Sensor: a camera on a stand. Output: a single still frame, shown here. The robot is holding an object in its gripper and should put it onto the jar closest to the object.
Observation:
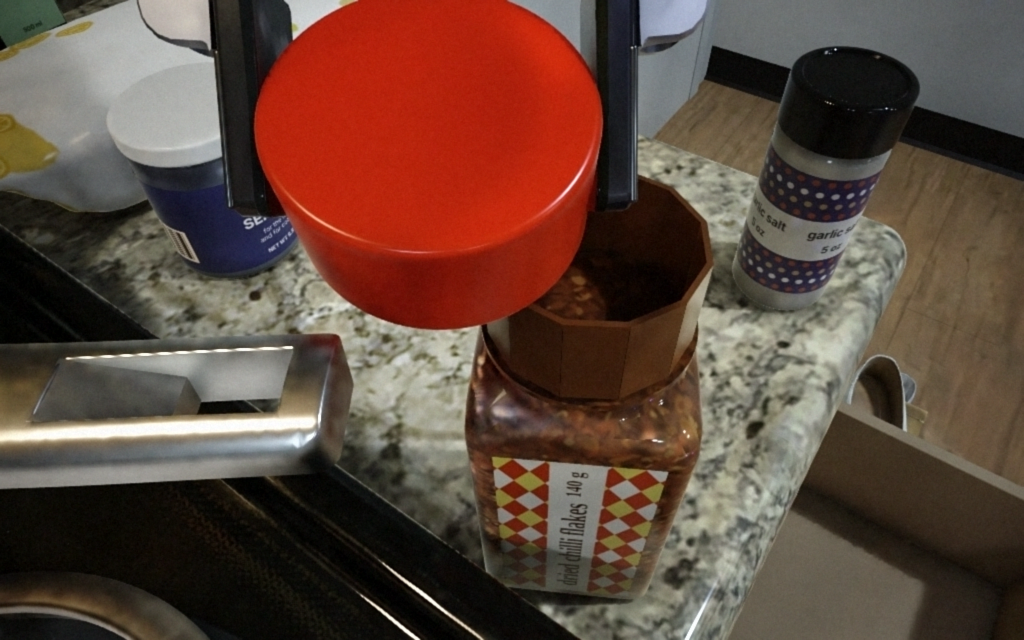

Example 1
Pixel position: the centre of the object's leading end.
(443, 205)
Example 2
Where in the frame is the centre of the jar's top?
(595, 238)
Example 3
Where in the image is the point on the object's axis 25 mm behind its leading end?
(430, 120)
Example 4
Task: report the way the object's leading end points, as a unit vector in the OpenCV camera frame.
[-0.01, 0.40, 0.92]
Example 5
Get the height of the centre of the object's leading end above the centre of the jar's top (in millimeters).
13 mm
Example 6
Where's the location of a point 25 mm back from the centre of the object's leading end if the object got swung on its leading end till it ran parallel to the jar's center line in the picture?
(428, 91)
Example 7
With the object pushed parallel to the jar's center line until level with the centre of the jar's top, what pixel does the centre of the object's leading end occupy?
(450, 253)
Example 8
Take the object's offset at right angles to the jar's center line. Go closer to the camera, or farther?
Farther.
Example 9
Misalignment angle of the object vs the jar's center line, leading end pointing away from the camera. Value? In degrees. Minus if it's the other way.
+16
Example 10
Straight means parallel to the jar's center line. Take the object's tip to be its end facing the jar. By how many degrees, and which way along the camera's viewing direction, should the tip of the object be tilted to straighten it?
16° toward the camera
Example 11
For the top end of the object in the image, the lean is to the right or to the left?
right
